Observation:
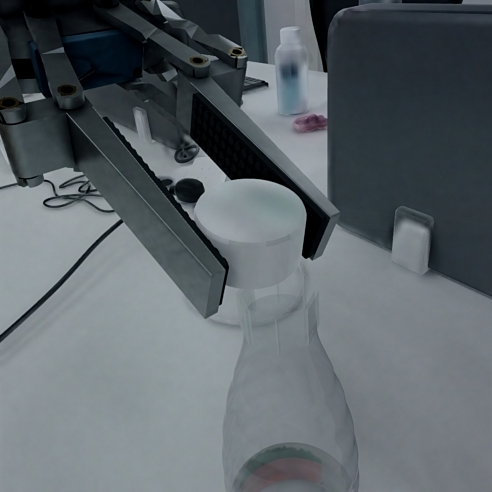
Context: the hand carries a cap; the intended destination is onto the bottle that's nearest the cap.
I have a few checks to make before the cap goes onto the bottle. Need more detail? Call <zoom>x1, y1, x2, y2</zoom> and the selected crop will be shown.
<zoom>130, 150, 370, 390</zoom>
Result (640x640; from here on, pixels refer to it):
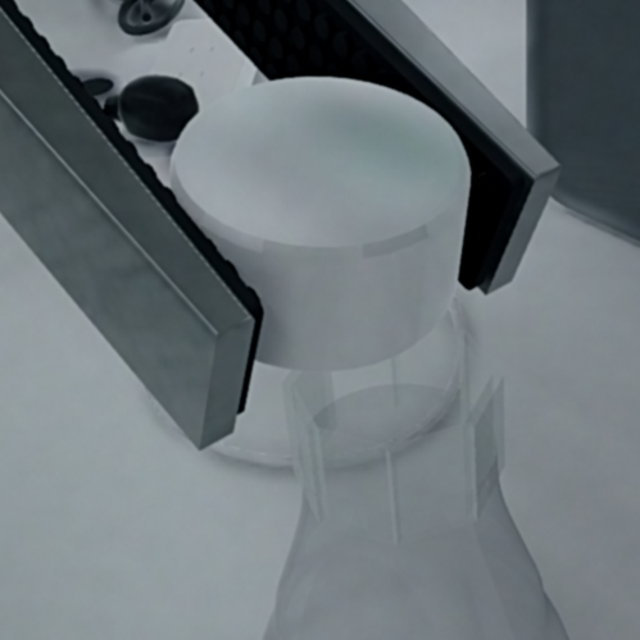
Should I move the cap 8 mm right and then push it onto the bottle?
Not yet. Swing the cap's back end 7° left and 8° away from the camera, pivoting on its leading end. Then make that move, and slide it straight on.
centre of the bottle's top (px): (391, 377)
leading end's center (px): (316, 279)
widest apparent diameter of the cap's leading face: 274 px
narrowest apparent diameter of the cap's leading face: 181 px
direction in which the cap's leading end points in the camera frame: [-0.02, 0.76, 0.65]
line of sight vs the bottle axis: 52°
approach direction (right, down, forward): [0.10, 0.84, 0.54]
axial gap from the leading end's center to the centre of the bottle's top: 16 mm
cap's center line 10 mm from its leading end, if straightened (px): (308, 208)
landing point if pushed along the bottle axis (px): (328, 383)
